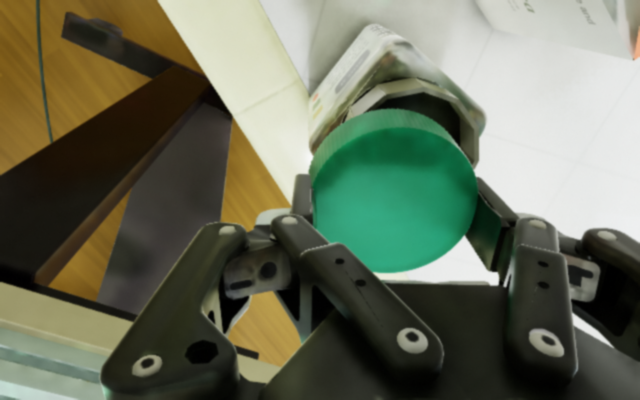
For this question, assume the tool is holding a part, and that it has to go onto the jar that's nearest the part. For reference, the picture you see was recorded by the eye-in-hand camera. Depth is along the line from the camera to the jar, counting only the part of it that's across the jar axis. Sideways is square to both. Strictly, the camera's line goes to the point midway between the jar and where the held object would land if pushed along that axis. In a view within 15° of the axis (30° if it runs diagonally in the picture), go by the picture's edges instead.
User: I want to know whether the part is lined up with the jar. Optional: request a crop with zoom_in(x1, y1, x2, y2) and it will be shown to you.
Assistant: zoom_in(250, 30, 590, 370)
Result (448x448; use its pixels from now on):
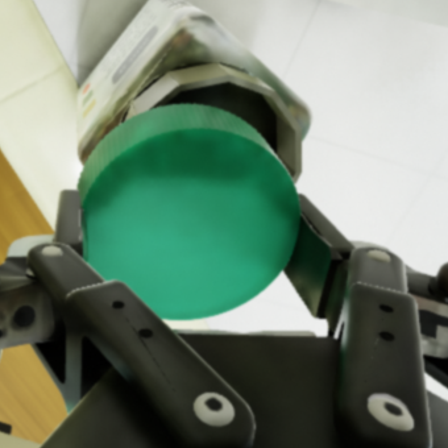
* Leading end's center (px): (176, 203)
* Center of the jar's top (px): (211, 168)
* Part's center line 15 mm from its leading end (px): (185, 225)
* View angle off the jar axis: 27 degrees
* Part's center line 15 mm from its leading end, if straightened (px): (185, 224)
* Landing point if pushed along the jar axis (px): (174, 196)
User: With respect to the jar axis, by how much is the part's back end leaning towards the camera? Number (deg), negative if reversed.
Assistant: -1
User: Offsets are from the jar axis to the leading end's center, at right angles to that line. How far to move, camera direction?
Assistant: 3.2 mm toward the camera.
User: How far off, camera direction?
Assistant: 3.2 mm too far from the camera.
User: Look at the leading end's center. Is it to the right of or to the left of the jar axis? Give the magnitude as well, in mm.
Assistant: Left, 14.9 mm
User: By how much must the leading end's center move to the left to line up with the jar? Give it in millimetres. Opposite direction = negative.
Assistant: -14.9
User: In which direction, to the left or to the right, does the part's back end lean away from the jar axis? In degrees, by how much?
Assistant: Left, 1 degree
